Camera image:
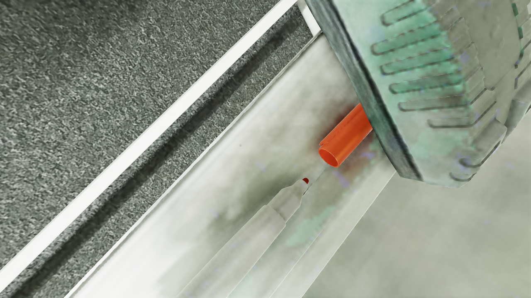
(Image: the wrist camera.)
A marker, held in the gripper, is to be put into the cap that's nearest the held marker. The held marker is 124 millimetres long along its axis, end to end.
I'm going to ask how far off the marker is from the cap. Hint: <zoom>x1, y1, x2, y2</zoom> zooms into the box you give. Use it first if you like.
<zoom>270, 130, 370, 230</zoom>
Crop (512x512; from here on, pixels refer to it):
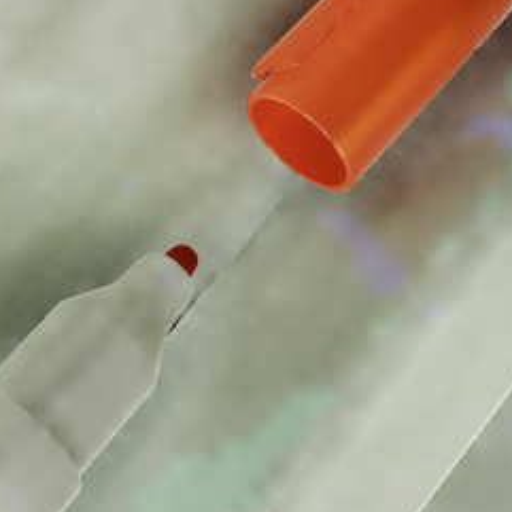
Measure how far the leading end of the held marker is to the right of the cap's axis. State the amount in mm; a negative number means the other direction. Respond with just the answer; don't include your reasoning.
0
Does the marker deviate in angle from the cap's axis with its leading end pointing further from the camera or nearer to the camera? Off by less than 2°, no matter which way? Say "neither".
further
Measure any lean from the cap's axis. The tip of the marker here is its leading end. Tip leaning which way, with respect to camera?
Away from the camera.
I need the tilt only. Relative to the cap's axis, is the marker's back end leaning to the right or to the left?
right
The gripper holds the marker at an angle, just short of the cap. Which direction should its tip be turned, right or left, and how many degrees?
Right, 2 degrees
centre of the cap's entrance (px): [298, 142]
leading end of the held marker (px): [190, 250]
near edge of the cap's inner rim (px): [315, 125]
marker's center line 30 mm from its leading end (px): [23, 437]
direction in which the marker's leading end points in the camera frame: [0.66, -0.61, 0.44]
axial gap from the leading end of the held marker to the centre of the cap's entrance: 19 mm
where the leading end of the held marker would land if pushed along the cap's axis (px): [295, 142]
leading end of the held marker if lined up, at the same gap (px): [193, 252]
